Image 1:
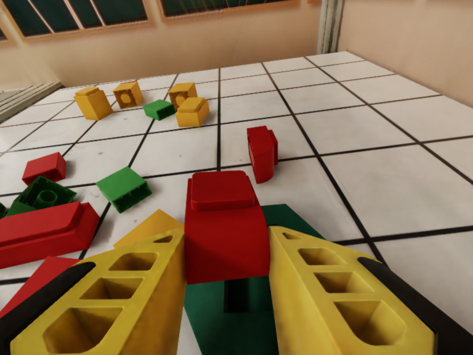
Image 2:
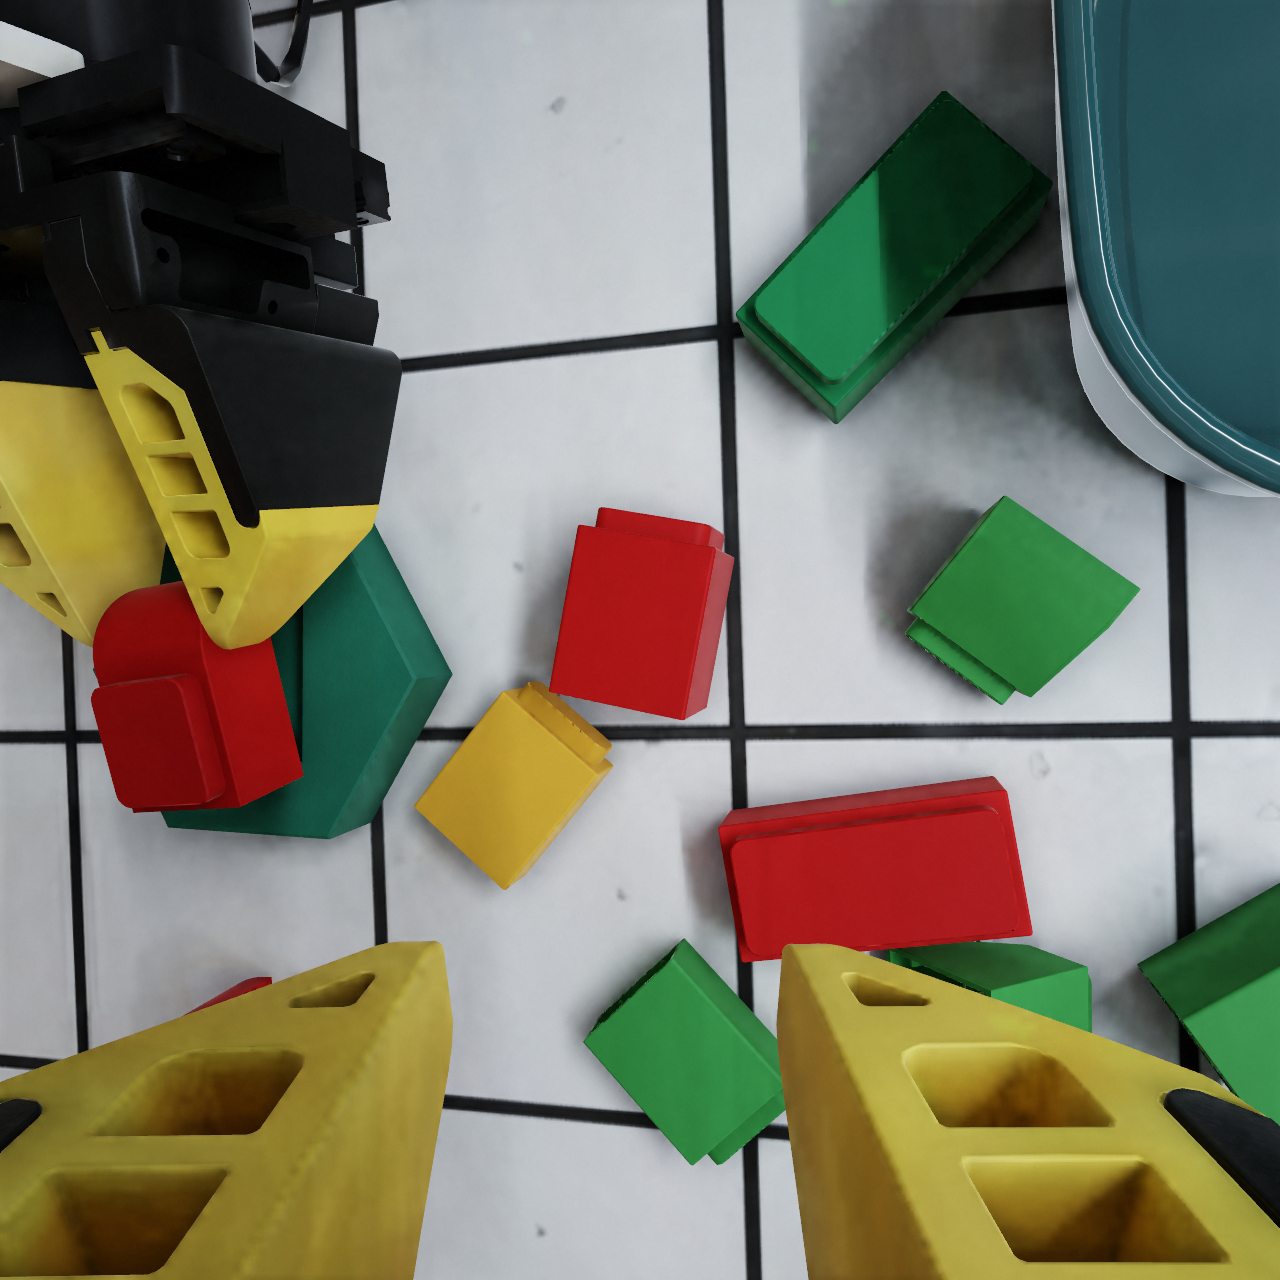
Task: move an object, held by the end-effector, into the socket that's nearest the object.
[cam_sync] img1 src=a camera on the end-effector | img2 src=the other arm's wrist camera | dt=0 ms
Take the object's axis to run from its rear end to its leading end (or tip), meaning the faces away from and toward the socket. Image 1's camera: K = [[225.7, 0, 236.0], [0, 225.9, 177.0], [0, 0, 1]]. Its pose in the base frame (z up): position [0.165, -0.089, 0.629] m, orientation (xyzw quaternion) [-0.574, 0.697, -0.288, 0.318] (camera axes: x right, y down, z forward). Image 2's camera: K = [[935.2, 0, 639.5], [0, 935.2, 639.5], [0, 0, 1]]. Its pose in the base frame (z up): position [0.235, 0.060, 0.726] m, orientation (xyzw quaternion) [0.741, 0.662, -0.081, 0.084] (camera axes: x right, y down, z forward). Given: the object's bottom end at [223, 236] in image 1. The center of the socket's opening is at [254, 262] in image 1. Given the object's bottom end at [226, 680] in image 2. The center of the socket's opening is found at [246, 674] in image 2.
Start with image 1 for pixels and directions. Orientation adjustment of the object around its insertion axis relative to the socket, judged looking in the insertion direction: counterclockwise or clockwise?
clockwise

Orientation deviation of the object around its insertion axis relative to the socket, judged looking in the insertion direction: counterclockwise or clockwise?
counterclockwise

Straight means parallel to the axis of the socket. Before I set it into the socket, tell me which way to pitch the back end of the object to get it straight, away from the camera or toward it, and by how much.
Toward the camera by 10°

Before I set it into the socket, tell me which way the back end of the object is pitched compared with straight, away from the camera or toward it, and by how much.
Away from the camera by 10°

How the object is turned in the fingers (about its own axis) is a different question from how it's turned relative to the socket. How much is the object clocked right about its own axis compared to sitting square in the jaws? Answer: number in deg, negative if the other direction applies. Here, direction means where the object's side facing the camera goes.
6

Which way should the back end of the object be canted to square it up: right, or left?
It should be canted left.

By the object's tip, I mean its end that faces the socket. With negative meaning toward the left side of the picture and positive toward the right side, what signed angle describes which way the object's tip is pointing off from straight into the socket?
-9°
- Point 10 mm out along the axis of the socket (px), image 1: [253, 251]
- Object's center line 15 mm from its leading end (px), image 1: [222, 210]
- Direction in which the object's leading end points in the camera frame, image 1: [-0.02, 0.88, 0.48]
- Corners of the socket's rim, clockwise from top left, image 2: [191, 579], [303, 579], [302, 771], [190, 765]
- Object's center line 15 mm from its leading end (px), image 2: [173, 697]
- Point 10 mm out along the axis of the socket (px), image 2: [220, 676]
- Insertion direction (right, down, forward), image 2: [0.23, -0.02, 0.97]
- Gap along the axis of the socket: 25.3 mm
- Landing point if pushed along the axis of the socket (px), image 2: [292, 674]
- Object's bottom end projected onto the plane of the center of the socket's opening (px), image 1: [230, 264]

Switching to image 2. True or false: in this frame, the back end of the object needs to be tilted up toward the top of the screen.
True

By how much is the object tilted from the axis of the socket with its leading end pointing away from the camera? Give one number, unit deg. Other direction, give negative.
-9

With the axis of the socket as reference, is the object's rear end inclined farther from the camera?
Yes

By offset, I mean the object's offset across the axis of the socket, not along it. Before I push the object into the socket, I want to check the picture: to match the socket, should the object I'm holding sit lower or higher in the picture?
higher

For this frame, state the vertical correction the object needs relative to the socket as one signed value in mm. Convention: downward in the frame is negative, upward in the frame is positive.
+1.1 mm

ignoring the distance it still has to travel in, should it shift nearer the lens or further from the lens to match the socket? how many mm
further from the lens, 13.5 mm

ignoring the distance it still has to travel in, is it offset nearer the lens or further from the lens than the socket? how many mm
nearer the lens, 13.5 mm
